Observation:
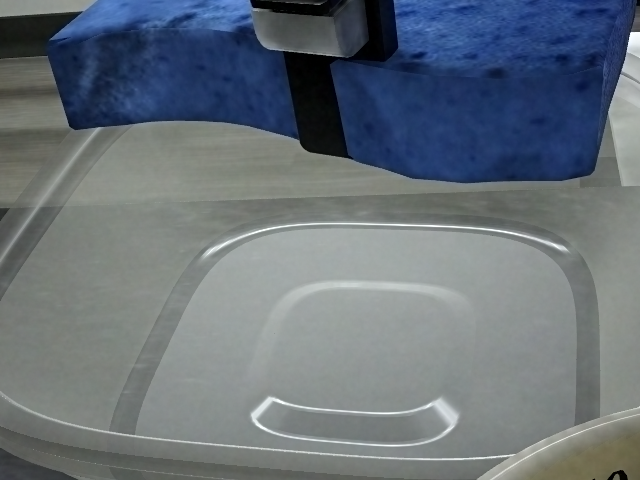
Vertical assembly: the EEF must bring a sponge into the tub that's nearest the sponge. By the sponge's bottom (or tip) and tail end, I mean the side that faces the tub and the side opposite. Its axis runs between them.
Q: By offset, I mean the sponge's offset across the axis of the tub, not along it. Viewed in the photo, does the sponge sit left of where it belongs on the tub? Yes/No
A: No

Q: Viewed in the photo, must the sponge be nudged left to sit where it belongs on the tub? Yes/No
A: Yes

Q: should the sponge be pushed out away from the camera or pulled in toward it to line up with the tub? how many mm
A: pushed out away from the camera, 1 mm
